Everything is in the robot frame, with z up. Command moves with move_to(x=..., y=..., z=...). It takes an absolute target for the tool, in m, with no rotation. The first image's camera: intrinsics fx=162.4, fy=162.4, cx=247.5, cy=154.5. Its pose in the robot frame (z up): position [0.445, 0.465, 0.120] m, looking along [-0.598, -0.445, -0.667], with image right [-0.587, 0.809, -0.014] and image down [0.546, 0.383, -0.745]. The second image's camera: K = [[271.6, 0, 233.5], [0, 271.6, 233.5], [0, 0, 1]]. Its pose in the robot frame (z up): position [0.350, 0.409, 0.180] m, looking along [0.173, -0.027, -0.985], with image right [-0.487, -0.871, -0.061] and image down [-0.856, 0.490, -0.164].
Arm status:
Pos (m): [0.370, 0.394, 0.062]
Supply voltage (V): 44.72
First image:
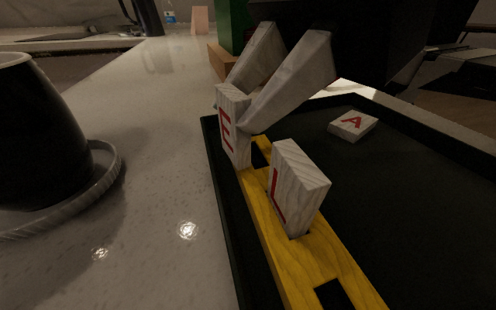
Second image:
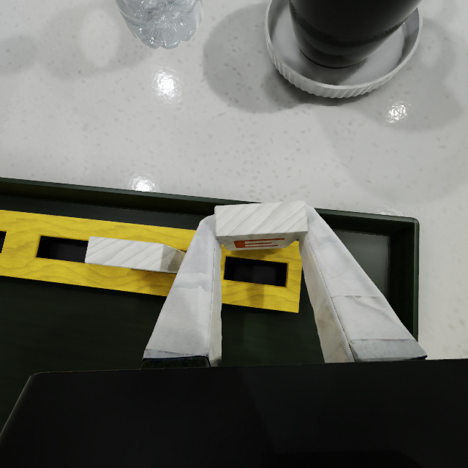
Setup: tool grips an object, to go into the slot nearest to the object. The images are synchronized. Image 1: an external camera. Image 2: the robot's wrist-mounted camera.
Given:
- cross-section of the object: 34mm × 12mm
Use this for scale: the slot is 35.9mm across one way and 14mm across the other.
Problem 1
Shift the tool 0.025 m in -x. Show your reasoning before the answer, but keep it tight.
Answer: Now at [0.370, 0.394, 0.062]
Move by [-0.025, 0.000, 0.000]
x: 0.370 - 0.025 = 0.345
y: 0.394 + 0.000 = 0.394
z: 0.062 + 0.000 = 0.062
Final answer: move_to(x=0.345, y=0.394, z=0.062)
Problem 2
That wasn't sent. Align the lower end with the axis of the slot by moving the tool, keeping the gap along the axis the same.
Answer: move_to(x=0.354, y=0.403, z=0.062)
